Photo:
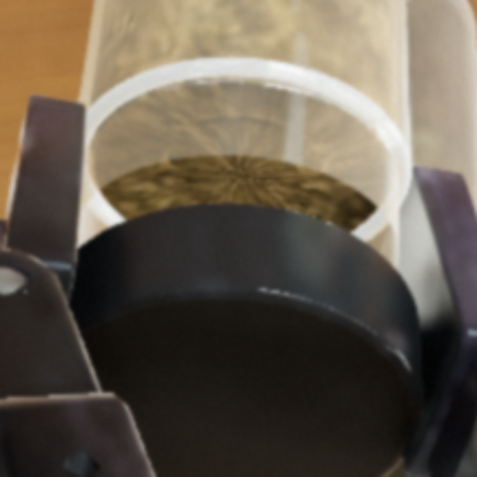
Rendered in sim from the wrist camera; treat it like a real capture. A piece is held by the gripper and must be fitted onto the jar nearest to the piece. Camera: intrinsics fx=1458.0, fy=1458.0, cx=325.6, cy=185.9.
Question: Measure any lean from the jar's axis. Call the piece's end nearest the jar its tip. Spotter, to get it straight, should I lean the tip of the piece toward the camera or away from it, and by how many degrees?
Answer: Toward the camera, 8°
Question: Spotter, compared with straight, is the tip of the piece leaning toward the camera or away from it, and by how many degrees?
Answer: Away from the camera, 8°
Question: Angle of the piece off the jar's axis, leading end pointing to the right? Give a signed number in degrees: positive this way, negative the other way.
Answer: -1
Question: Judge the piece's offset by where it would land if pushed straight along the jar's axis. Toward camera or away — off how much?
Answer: 2.0 mm away from the camera.
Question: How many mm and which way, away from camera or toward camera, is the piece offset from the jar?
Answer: 2.0 mm away from the camera.
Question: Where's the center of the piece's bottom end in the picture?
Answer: x=231, y=331
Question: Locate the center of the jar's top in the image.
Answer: x=240, y=184
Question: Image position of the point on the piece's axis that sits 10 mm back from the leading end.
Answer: x=228, y=399
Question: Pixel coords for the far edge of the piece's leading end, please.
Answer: x=224, y=440
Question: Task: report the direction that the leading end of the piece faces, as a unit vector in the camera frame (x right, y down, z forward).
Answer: [0.00, -0.71, 0.70]
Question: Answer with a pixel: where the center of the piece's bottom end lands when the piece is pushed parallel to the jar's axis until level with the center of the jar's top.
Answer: x=240, y=193
